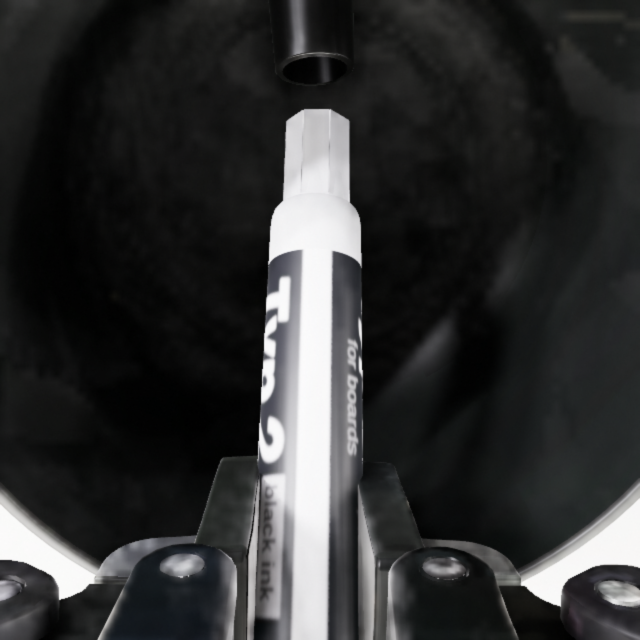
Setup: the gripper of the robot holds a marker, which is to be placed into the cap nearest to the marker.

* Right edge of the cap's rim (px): (347, 68)
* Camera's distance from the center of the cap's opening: 15.5 cm
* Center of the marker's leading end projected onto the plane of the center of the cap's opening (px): (314, 64)
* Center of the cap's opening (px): (314, 70)

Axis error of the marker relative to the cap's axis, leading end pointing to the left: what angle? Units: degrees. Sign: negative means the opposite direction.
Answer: -4

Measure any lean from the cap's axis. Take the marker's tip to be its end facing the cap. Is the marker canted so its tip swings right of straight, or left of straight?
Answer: Right
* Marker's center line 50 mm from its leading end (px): (312, 372)
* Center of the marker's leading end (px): (318, 128)
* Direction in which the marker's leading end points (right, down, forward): [0.02, -0.94, 0.34]
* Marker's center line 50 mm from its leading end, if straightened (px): (333, 381)

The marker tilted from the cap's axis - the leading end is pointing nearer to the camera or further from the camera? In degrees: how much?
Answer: Further, 16°

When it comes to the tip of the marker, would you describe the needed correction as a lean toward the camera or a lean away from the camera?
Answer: Toward

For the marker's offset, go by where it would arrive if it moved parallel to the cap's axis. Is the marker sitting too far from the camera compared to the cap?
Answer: No
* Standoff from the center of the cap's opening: 13.1 mm
